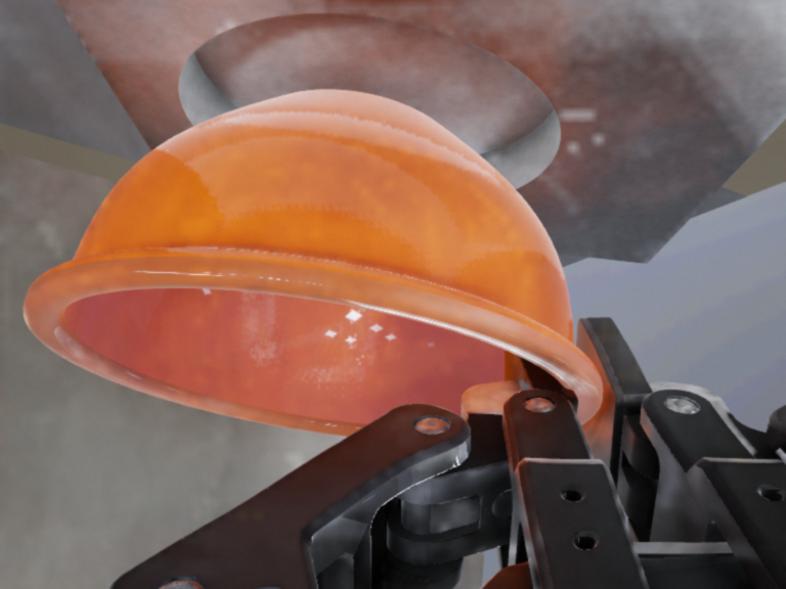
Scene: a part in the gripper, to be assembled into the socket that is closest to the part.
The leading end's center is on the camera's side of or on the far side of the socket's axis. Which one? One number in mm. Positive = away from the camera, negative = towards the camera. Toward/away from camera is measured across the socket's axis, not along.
6.8
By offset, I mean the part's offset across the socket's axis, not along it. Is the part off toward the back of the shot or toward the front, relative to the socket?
Toward the back
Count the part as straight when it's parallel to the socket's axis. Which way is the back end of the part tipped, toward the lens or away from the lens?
Toward the lens
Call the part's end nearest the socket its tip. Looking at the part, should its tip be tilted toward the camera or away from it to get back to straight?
toward
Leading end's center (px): (355, 152)
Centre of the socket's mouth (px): (369, 132)
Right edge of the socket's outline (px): (552, 161)
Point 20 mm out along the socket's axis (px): (356, 218)
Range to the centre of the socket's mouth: 17.2 cm
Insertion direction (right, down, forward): [0.12, -0.95, 0.28]
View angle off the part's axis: 60°
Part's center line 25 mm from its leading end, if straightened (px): (339, 259)
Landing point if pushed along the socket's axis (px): (356, 144)
